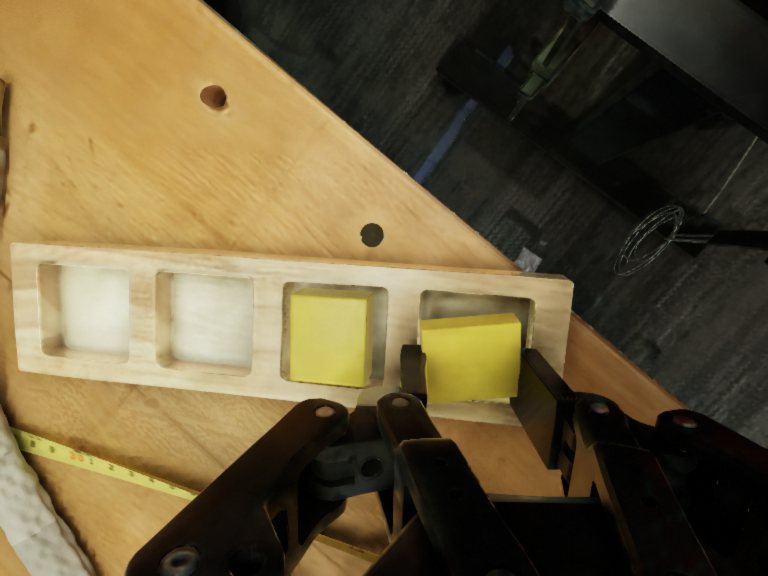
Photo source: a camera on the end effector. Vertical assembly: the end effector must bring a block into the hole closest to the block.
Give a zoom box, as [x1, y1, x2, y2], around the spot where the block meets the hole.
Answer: [380, 260, 590, 470]
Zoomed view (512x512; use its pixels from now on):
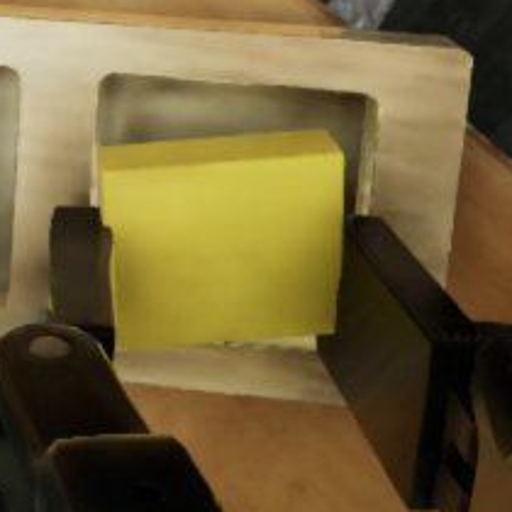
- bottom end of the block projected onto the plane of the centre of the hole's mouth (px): (211, 217)
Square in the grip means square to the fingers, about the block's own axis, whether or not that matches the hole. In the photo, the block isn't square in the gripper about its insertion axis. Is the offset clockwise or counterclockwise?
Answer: Counterclockwise
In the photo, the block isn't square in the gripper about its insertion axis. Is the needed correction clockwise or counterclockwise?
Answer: Clockwise
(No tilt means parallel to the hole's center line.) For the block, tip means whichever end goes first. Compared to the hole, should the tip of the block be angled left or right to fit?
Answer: Right.
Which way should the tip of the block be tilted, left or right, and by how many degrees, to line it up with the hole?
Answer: Right, 8 degrees
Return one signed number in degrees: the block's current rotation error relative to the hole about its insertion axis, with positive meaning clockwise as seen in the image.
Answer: -8
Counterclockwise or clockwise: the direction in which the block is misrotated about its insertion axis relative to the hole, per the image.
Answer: counterclockwise
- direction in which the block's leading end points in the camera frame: [0.00, -0.27, 0.96]
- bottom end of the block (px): (211, 224)
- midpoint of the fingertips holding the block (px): (210, 264)
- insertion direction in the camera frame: [0.15, -0.13, 0.98]
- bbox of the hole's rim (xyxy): [80, 71, 381, 357]
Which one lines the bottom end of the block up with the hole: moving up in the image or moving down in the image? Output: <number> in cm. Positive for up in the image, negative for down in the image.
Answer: 0.05
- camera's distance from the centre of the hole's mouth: 17.5 cm
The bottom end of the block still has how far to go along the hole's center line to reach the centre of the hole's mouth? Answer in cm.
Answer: Hard to tell from nearly end-on: about 0.00 to 1.70 cm. A look from the side would settle it.
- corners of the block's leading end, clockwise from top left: (91, 146), (324, 126), (327, 299), (103, 316)
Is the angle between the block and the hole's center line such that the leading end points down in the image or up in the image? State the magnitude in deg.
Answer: 8° up
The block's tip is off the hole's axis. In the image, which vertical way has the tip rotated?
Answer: Up
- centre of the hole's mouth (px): (226, 214)
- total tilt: 11°
